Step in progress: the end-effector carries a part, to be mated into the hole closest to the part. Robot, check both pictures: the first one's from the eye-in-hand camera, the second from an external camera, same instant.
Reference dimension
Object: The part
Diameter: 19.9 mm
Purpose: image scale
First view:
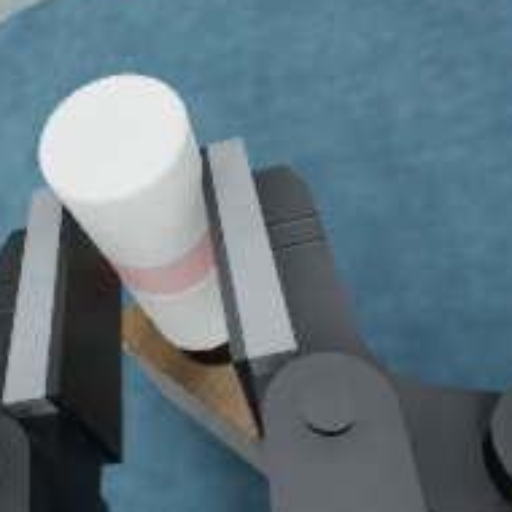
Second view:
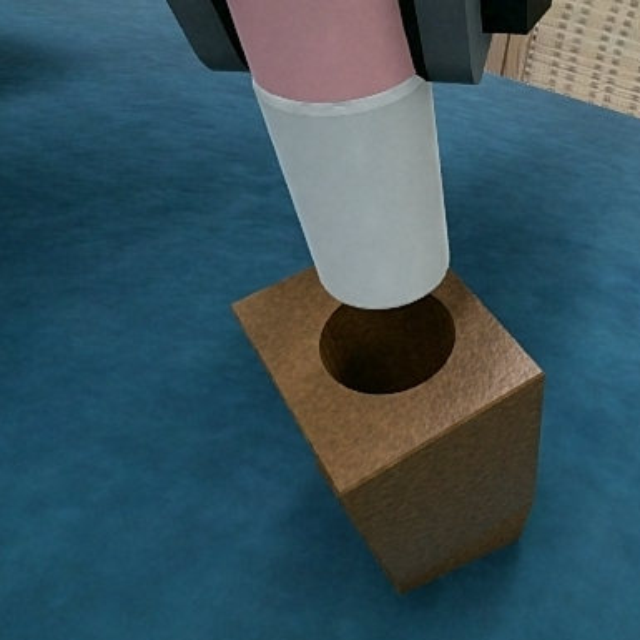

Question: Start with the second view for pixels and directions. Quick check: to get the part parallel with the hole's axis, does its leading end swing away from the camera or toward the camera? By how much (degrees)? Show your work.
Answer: Leading end at (385, 266)
30 mm back along its center line: (339, 59)
If it were straight, that would be at (334, 70)
The difference has a component of 10.9 px away from the camera
At about 4.83 px/mm, that's 10.9 / 4.83 = 2.3 mm
Its rear end leans asin(2.3 / 30) = 4° that way, so its leading end points toward the camera
Final answer: Away, 4 degrees
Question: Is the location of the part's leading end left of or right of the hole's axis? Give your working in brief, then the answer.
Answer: Leading end at (385, 266), hole at (387, 336)
Gap along the axis ≈ 13.8 mm
Pushed straight in, it lands at (400, 323)
Its miss has a component of 15.9 px right
Scale that way ≈ 5.82 px/mm
Offset = 15.9 / 5.82 = 2.7 mm
Final answer: Right
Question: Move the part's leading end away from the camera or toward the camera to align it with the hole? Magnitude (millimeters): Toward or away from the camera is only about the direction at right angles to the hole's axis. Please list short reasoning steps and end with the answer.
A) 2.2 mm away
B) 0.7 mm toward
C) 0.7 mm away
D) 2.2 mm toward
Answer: The second view: leading end at (385, 266), hole at (387, 336)
The first view: leading end at (200, 307), hole at (216, 319)
Let g be the gap along the axis, d the offset away from the second view's camera, and s the offset to the right in the second view
s ≈ 2.7 mm
In the second view it looks 10.4 mm out along the axis: 0.64 g + 0.77 d - 0.02 s = 10.4
In the first view it looks 3.7 mm out along the axis: 0.45 g - 0.87 d - 0.2 s = 3.7
Solving: g = 13.7 mm, d = 2.2 mm
Final answer: D
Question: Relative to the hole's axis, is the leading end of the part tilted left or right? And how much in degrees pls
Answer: Left, 2 degrees
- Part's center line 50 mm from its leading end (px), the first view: (132, 177)
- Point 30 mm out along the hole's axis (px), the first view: (188, 255)
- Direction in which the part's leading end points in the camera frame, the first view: [0.25, 0.42, 0.87]
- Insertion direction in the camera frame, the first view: [0.26, 0.49, 0.83]
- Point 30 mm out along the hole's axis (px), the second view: (344, 192)
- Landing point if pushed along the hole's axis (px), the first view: (212, 332)
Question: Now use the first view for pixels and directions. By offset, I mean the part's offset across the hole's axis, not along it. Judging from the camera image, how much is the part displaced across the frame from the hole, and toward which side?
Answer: 2.2 mm toward the left
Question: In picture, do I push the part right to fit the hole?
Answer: Yes
